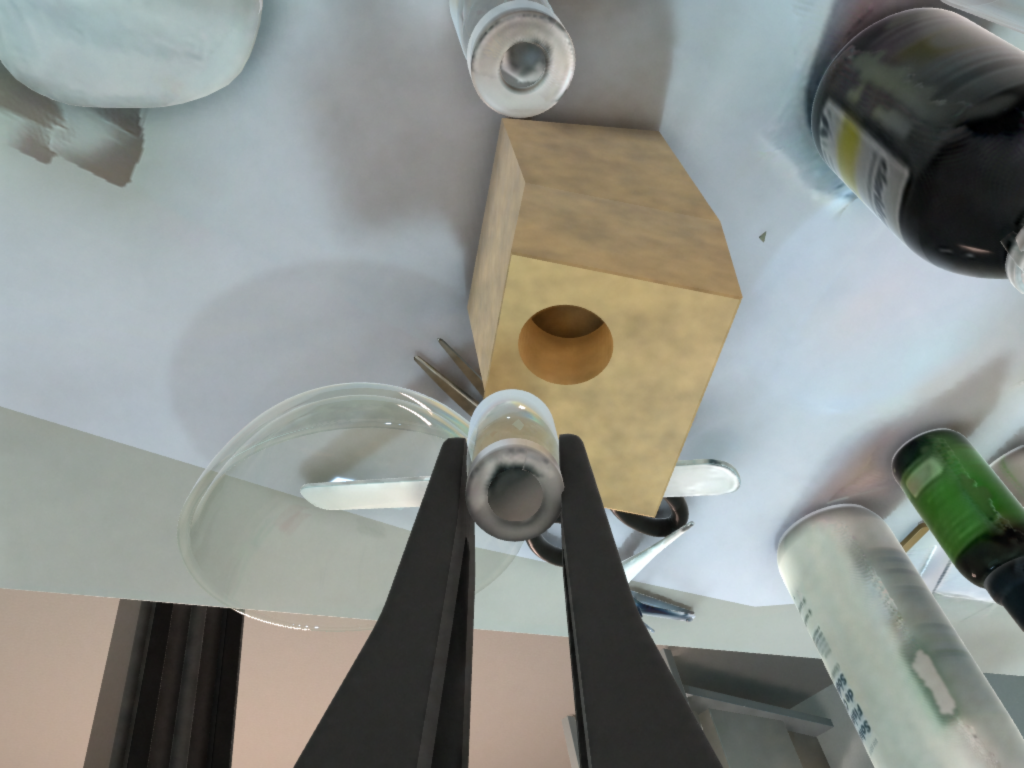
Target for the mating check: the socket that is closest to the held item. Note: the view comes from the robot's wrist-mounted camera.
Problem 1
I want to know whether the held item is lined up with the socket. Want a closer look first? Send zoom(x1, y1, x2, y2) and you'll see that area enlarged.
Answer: zoom(160, 138, 790, 768)
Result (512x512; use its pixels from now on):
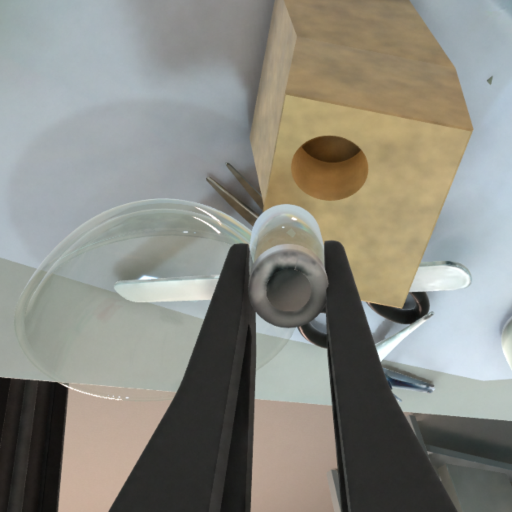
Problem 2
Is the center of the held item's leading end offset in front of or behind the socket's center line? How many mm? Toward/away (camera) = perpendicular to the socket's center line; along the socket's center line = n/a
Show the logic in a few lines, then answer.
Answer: Leading end at [286, 238], socket at [329, 169]
Gap along the axis ≈ 36.8 mm
Pushed straight in, it lands at [298, 154]
Its miss has a component of 11.8 px toward the viewer
Scale that way ≈ 3.05 px/mm
Offset = 11.8 / 3.05 = 3.9 mm
=> in front, 3.9 mm
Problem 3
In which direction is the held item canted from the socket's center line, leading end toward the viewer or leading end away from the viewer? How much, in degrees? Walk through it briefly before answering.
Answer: Leading end at [286, 238]
30 mm back along its center line: [288, 283]
If it were straight, that would be at [271, 336]
The difference has a component of 45.3 px toward the viewer
At about 3.77 px/mm, that's 45.3 / 3.77 = 12.0 mm
Its rear end leans asin(12.0 / 30) = 24° that way, so its leading end points away from the viewer
=> away, 24 deg
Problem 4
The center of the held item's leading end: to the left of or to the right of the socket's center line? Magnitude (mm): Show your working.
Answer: Leading end at [286, 238], socket at [329, 169]
Gap along the axis ≈ 36.8 mm
Pushed straight in, it lands at [298, 154]
Its miss has a component of 32.5 px to the left
Scale that way ≈ 3.6 px/mm
Offset = 32.5 / 3.6 = 9.0 mm
=> left, 9.0 mm
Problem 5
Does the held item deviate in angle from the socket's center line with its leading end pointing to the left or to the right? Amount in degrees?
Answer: left, 4 deg
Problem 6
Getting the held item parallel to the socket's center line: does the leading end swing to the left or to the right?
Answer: right
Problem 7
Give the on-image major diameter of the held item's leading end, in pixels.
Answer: 70 px
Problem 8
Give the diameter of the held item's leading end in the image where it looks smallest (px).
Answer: 67 px
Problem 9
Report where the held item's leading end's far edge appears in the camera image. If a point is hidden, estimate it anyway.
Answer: [283, 271]
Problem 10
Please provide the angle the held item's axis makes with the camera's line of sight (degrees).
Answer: 16 deg
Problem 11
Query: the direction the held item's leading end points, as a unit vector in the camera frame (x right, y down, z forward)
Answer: [-0.01, -0.22, 0.98]
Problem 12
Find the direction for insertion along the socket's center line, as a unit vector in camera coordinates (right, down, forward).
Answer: [0.09, -0.58, 0.81]
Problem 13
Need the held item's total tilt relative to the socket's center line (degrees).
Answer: 24 deg
